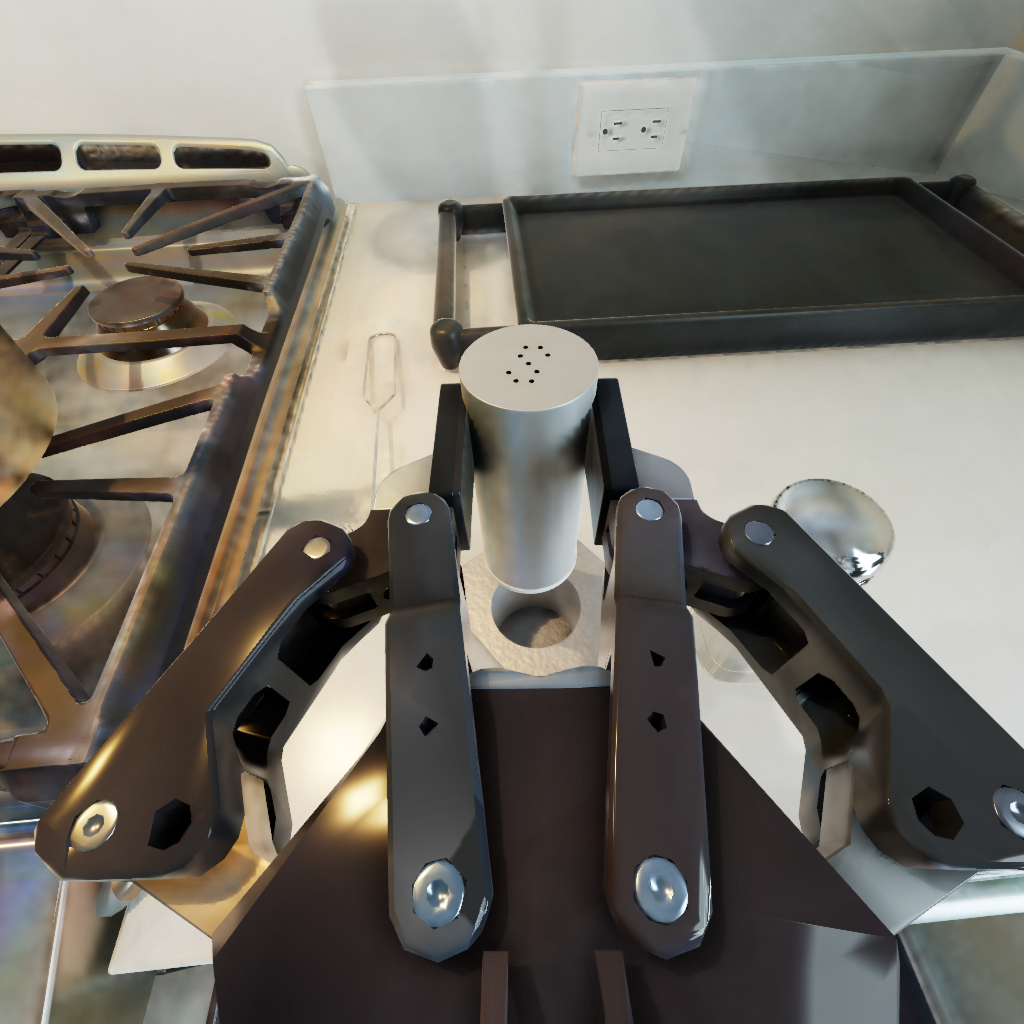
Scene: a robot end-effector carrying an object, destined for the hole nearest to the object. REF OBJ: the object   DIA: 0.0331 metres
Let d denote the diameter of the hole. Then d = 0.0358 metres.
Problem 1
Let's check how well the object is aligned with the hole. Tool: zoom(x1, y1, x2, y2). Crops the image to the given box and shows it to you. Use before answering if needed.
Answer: zoom(360, 350, 820, 810)
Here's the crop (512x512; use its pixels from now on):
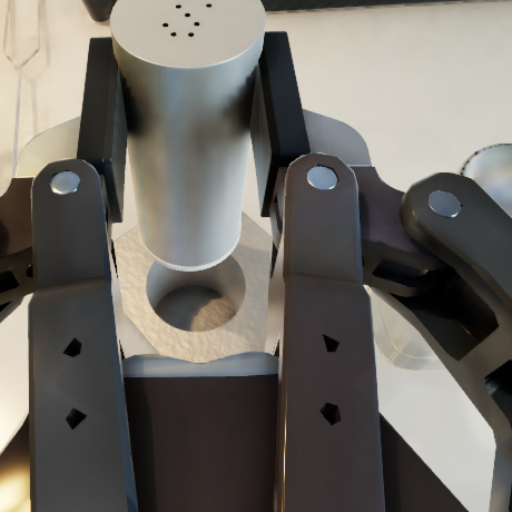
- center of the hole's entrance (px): (195, 284)
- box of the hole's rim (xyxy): [146, 241, 245, 332]
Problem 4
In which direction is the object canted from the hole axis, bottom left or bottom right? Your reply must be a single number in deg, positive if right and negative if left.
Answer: 0.5
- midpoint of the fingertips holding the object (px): (187, 61)
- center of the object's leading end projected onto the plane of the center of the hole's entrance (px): (188, 271)
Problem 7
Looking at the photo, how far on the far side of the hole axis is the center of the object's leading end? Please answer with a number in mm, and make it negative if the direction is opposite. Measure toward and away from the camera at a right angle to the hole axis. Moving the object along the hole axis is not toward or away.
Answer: 5
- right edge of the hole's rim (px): (245, 285)
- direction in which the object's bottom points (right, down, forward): [0.03, 0.60, 0.80]
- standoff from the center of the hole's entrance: 31 mm
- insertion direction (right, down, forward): [0.02, 0.61, 0.79]
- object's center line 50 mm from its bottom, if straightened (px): (190, 115)
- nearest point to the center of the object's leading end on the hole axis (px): (197, 238)
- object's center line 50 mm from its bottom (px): (188, 116)
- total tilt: 0.7 degrees
